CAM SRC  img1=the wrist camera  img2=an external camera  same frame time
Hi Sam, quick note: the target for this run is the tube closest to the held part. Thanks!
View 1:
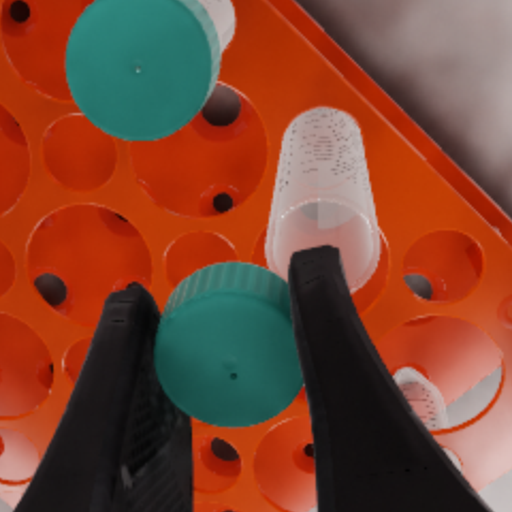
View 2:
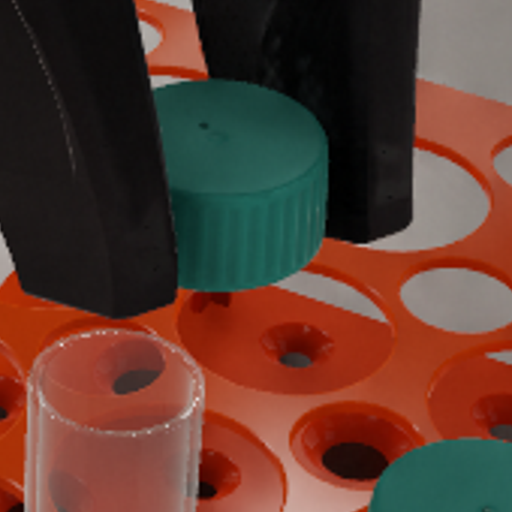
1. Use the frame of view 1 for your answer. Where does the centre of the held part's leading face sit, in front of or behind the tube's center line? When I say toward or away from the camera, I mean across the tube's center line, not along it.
behind
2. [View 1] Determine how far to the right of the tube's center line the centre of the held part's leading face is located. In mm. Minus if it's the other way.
-11
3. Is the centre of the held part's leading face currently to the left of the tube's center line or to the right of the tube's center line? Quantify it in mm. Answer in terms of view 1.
11 mm left
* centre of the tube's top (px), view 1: x=322, y=249
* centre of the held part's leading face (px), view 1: x=234, y=330
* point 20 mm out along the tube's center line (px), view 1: x=322, y=299
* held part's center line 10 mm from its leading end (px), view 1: x=229, y=361
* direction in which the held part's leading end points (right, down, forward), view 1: [0.16, -0.44, 0.88]
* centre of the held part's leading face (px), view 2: x=212, y=227
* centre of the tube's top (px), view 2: x=116, y=382
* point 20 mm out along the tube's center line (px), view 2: x=125, y=209
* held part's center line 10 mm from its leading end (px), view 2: x=216, y=140
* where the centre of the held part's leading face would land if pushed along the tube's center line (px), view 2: x=206, y=304
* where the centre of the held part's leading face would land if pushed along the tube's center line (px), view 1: x=239, y=306
